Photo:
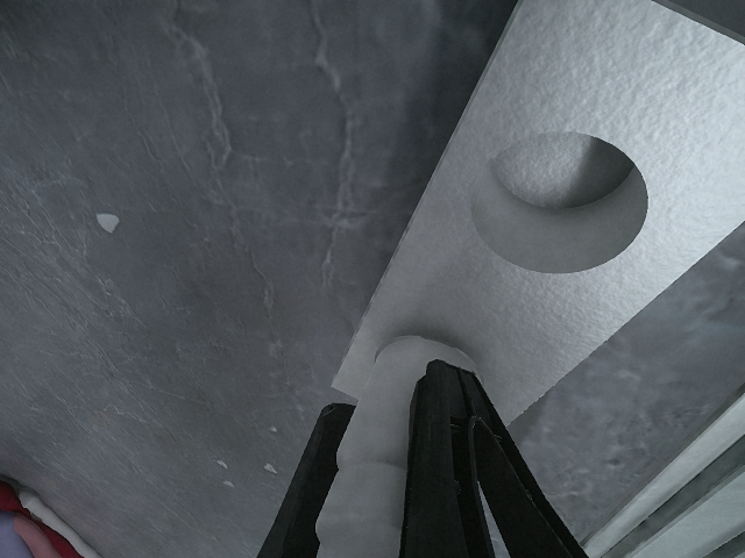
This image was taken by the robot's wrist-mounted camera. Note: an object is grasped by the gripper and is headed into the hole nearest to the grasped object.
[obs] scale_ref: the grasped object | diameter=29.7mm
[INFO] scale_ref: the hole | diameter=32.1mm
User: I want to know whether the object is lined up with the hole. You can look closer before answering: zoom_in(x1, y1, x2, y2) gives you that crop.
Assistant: zoom_in(250, 208, 600, 558)
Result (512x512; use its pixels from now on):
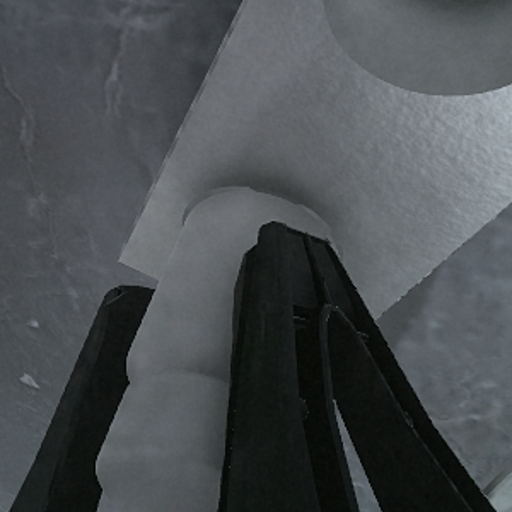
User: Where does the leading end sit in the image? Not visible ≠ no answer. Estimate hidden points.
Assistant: (261, 243)
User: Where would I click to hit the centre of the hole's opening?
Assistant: (260, 244)
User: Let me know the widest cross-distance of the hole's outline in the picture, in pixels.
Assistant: 168 px
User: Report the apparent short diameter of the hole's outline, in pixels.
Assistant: 99 px
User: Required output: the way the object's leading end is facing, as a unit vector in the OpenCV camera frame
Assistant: [0.30, -0.56, 0.77]
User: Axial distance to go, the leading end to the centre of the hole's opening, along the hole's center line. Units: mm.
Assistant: 2.0 mm
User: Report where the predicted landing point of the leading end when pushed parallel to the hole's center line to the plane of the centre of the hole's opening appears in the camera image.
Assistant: (263, 235)
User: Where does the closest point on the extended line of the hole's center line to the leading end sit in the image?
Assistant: (257, 252)
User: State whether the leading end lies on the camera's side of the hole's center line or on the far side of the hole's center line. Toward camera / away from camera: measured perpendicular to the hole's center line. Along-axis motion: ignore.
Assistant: Camera's side
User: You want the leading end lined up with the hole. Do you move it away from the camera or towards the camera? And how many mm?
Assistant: Away, 2.9 mm
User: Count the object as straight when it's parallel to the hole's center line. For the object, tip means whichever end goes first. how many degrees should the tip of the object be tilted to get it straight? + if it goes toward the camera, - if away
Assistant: +6°
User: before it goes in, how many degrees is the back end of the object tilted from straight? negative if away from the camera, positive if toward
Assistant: +6°
